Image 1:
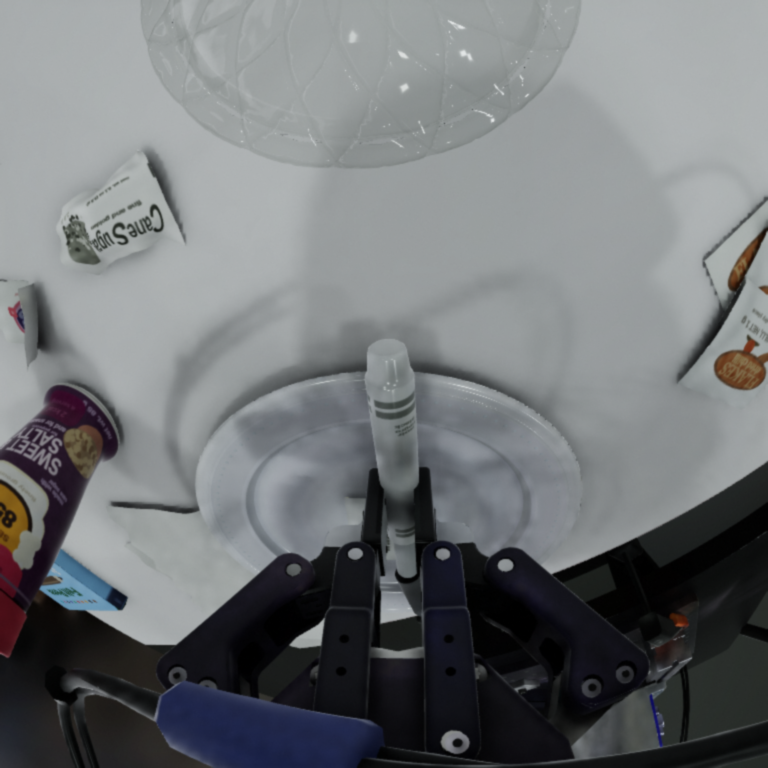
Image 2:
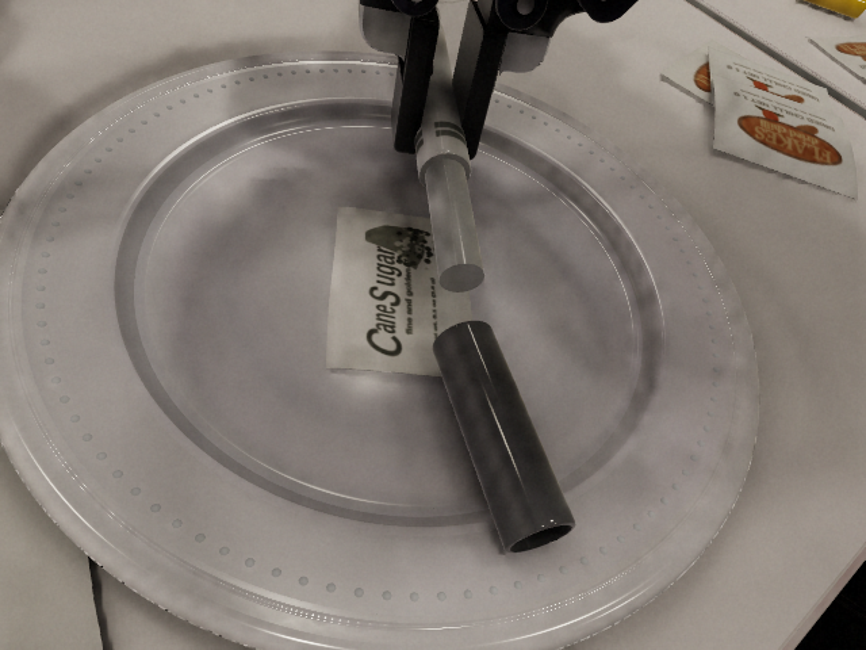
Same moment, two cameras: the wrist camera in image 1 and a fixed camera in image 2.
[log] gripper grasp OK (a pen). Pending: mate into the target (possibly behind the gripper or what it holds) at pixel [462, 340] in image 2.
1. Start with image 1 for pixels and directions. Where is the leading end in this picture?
(407, 568)

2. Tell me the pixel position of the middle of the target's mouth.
(407, 572)

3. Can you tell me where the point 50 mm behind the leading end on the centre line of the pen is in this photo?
(402, 513)

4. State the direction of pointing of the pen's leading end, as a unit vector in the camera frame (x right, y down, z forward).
[0.09, 0.80, 0.59]

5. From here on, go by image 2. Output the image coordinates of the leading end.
(461, 278)

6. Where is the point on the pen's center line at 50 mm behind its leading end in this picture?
(439, 141)

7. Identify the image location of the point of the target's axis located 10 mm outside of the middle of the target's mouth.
(449, 307)

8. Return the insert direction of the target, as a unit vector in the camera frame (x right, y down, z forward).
[0.28, 0.77, -0.57]

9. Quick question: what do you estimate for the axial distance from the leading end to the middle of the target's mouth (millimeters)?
13.5 mm

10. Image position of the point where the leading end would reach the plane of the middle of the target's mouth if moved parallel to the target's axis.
(480, 322)

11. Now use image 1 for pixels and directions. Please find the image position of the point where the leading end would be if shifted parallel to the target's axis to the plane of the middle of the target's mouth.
(413, 581)

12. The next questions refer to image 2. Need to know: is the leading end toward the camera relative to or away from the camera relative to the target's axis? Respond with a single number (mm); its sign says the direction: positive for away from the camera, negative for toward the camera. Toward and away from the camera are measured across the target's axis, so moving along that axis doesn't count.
-3.9

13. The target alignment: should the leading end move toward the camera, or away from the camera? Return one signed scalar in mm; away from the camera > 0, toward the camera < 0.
3.9

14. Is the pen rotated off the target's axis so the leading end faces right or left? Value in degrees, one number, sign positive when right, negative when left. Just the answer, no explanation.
-11

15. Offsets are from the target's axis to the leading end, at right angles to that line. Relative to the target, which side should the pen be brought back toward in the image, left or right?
Left

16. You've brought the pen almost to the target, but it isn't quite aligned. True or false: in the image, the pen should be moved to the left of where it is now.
True

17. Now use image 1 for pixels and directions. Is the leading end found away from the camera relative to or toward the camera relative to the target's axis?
toward

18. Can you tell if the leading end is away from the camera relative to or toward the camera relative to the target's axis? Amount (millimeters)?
toward, 6.6 mm
